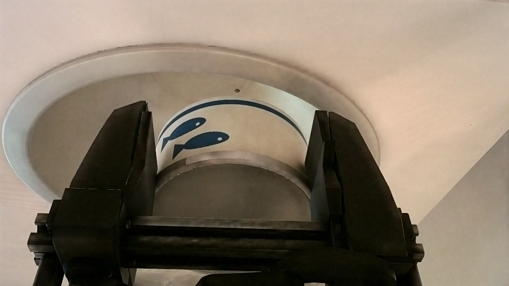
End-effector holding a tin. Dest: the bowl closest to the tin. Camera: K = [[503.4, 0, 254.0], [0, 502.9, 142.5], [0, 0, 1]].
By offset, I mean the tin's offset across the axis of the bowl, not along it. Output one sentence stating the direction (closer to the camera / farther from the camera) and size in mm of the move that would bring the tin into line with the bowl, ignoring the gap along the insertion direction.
Move it 32 mm farther from the camera.

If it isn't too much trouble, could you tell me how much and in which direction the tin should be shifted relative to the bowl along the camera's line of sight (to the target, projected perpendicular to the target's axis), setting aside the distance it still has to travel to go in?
32 mm away from the camera

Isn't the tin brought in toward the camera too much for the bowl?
Yes

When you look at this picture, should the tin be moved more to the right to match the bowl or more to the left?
left

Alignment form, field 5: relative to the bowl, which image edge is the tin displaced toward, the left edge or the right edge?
Right edge

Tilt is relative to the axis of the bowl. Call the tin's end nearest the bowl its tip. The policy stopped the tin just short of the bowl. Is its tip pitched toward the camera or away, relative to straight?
Its tip is pitched away from the camera.

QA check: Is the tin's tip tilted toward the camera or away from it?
The tip is tilted 12.7° away from the camera.

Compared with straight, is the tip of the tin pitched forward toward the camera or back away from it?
The tip is pitched back away from the camera.
